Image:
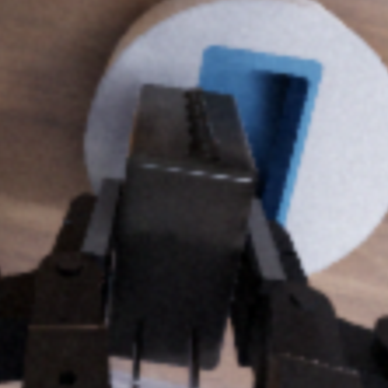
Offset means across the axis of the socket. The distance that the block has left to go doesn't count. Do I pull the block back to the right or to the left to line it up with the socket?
right
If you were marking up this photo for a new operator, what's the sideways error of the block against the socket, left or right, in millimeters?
Left, 21.5 mm
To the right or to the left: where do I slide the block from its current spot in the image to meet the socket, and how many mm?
To the right, 21.5 mm
